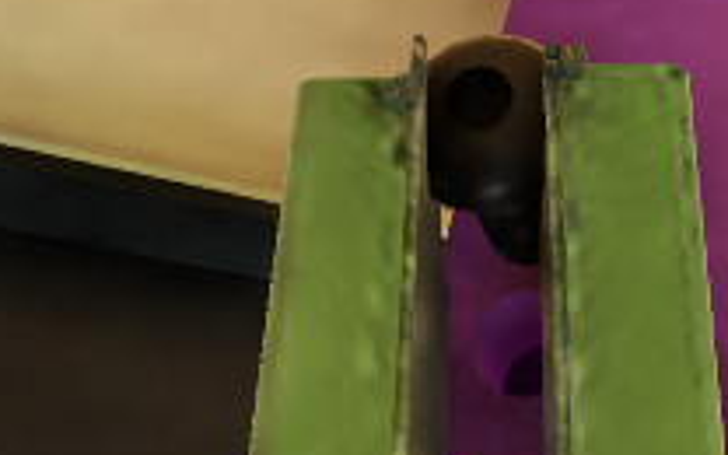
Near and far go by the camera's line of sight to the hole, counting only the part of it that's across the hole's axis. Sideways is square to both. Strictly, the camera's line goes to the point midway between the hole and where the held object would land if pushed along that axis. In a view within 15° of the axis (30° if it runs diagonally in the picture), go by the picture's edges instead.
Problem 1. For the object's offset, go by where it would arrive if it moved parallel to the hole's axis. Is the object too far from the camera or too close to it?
Too far from the camera, by 4.5 mm.
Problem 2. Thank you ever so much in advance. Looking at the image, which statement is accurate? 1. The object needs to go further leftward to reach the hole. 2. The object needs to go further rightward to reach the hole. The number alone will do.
1
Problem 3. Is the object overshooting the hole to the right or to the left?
right
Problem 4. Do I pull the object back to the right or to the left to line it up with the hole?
left
